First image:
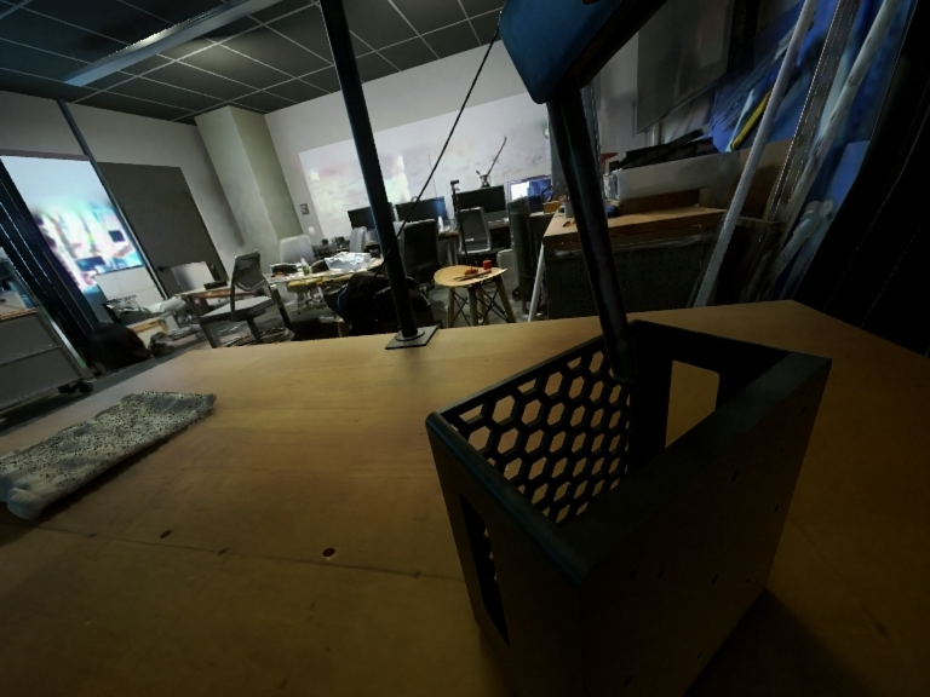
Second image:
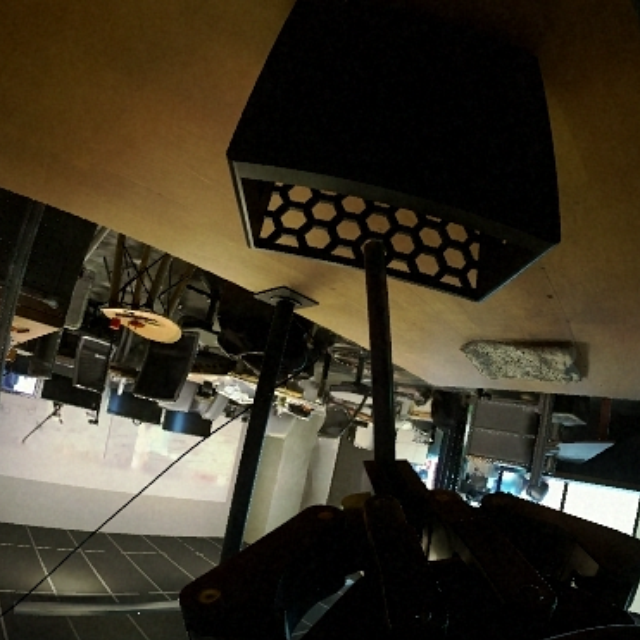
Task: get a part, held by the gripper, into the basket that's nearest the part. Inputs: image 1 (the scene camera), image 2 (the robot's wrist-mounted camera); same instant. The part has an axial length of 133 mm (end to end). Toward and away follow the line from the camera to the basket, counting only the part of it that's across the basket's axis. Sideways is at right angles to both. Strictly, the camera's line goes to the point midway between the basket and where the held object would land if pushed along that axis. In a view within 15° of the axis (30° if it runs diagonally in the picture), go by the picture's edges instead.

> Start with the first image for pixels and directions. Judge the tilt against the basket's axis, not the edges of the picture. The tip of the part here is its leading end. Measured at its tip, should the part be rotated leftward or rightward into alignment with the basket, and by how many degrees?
Leftward, 10°
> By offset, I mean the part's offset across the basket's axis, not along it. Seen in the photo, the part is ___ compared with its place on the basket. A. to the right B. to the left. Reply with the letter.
A
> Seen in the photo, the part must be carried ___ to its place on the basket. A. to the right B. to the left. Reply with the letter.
B
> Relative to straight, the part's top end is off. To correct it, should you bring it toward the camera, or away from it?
away
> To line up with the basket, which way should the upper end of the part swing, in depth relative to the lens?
Away from the lens
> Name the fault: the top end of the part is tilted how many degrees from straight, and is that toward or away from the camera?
10 degrees toward the camera
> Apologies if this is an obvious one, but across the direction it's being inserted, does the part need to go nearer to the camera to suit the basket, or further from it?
nearer
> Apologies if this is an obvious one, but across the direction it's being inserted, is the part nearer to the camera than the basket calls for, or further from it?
further
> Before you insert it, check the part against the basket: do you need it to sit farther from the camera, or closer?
Closer
